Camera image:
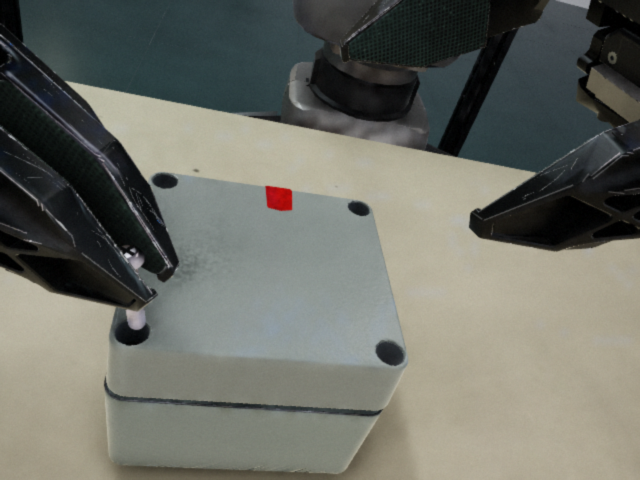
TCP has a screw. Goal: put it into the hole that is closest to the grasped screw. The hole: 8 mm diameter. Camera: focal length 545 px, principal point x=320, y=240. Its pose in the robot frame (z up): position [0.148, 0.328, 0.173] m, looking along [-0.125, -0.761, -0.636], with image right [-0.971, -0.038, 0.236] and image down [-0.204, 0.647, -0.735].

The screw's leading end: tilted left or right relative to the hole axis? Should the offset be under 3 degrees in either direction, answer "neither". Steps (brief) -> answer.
Leading end at x=137, y=324
20 mm back along its center line: x=128, y=264
If it were straight, that would be at x=139, y=268
The difference has a component of 11.4 px left
At about 4.7 px/mm, that's 11.4 / 4.7 = 2.4 mm
Its rear end leans asin(2.4 / 20) = 7° that way, so its leading end points right
Answer: Right
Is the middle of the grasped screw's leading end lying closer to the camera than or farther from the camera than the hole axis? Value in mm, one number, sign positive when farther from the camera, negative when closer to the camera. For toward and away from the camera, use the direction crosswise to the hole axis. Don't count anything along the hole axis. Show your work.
Leading end at x=137, y=324, hole at x=132, y=331
Gap along the axis ≈ 0.7 mm
Pushed straight in, it lands at x=137, y=326
Its miss has a component of 4.3 px farther from the camera
Scale that way ≈ 3.21 px/mm
Offset = 4.3 / 3.21 = 1.3 mm
Answer: +1.3
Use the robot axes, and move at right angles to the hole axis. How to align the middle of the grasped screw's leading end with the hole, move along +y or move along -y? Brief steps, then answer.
Move right ≈ -1.1 mm, along [-0.97, -0.26, 0.00]
Move farther from the camera ≈ -1.4 mm, along [0.26, -0.97, 0.00]
y: -1.1 × -0.26 + -1.4 × -0.97 = 1.6 mm
Answer: +y
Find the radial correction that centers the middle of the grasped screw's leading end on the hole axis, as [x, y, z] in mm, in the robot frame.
[0.8, 1.6, 0.0]
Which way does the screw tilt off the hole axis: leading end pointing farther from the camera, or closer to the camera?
Closer
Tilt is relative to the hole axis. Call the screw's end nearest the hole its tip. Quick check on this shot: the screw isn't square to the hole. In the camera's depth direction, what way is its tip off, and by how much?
Toward the camera, 4°
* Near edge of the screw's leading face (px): x=137, y=331
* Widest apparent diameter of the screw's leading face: 18 px
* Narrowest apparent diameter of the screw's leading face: 12 px
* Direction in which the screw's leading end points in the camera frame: [-0.10, 0.78, 0.62]
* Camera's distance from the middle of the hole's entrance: 14.4 cm
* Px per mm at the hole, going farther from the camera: 3.2
